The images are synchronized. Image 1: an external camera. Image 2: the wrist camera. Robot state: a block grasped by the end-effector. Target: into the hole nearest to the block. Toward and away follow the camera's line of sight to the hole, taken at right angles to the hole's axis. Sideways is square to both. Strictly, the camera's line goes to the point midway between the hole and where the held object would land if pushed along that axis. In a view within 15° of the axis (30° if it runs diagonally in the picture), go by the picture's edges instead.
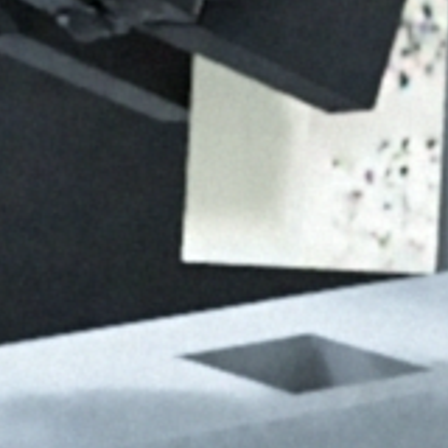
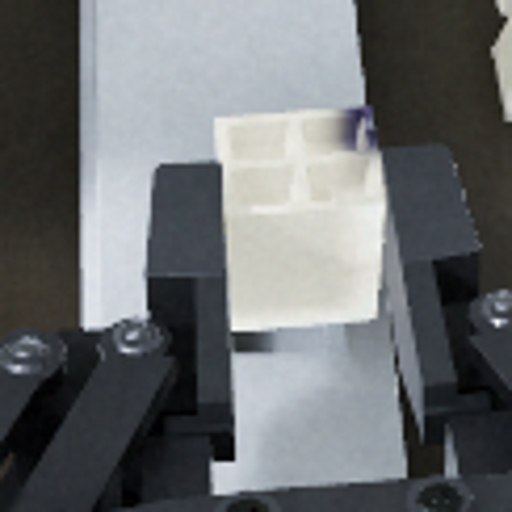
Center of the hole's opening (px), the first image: (302, 362)
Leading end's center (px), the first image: (308, 266)
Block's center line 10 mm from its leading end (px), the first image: (314, 144)
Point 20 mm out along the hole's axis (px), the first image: (299, 125)
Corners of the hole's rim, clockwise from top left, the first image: (171, 356), (309, 332), (436, 369), (295, 395)
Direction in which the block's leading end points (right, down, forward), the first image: [-0.06, 1.00, 0.03]
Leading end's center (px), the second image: (295, 278)
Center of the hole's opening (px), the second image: (270, 301)
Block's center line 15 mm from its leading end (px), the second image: (298, 207)
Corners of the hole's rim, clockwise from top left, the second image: (195, 249), (337, 249), (347, 352), (200, 354)
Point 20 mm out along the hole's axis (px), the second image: (298, 236)
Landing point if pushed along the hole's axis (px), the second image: (283, 304)
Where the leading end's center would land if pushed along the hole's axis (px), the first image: (309, 367)
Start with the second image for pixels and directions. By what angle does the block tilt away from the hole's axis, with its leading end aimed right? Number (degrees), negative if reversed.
11
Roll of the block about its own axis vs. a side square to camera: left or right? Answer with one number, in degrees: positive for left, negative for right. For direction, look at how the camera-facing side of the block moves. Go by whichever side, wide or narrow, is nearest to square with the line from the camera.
-8
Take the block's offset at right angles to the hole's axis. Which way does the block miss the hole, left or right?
right
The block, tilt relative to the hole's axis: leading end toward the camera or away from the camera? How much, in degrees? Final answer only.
Toward, 6°
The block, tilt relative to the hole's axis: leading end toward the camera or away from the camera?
Toward
